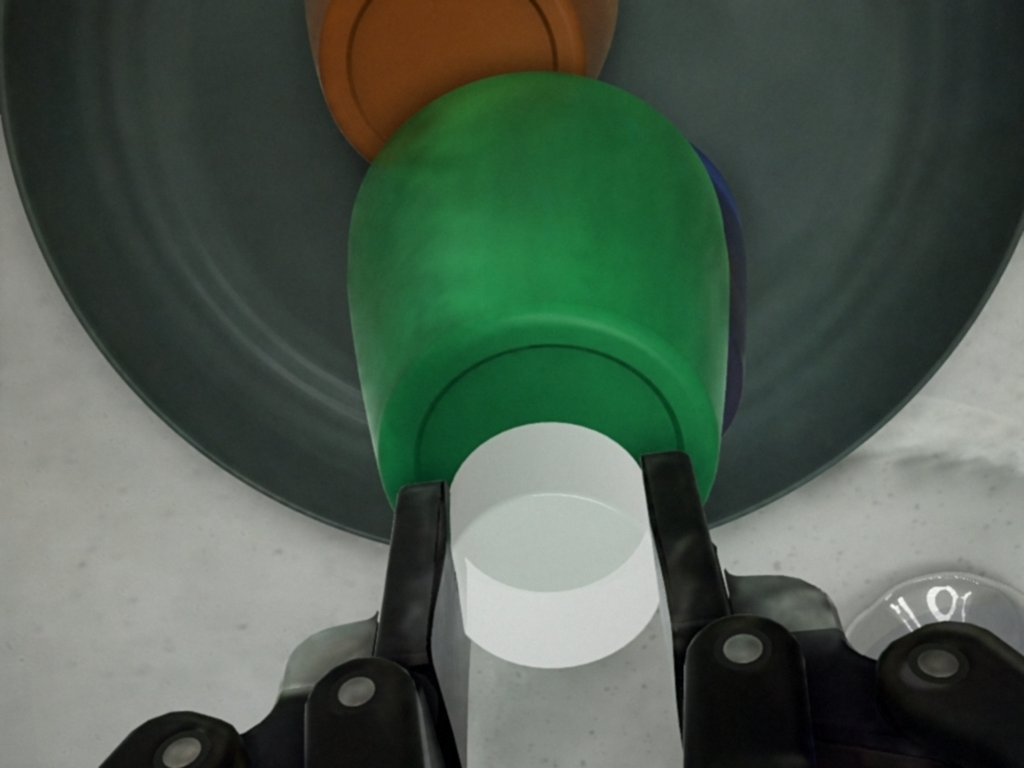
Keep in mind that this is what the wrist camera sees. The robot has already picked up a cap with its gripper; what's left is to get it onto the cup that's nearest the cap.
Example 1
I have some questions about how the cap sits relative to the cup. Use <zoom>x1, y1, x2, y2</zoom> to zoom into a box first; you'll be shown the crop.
<zoom>150, 218, 700, 768</zoom>
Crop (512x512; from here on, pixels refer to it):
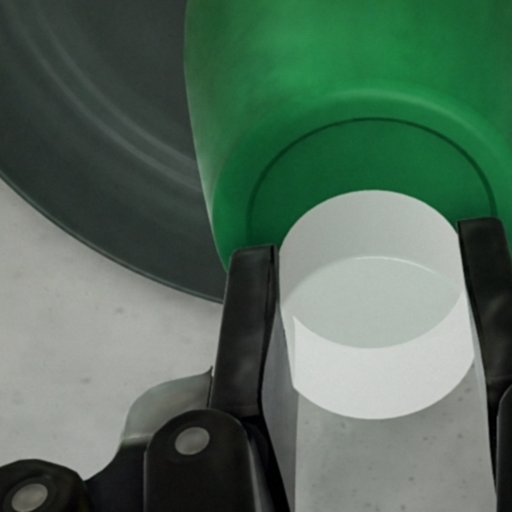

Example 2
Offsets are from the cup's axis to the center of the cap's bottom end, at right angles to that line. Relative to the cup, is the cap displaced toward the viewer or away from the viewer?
Away from the viewer

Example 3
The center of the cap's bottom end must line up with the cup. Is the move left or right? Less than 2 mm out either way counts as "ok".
ok

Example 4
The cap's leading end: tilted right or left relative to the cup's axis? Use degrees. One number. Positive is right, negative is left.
0.0
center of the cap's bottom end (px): [371, 272]
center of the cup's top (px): [371, 226]
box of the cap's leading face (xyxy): [277, 190, 466, 348]
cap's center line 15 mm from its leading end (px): [374, 330]
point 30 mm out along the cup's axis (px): [378, 344]
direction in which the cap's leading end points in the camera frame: [-0.01, -0.47, 0.88]
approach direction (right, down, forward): [-0.01, -0.48, 0.88]
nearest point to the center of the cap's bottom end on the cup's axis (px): [372, 254]
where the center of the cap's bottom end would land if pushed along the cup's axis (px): [369, 244]
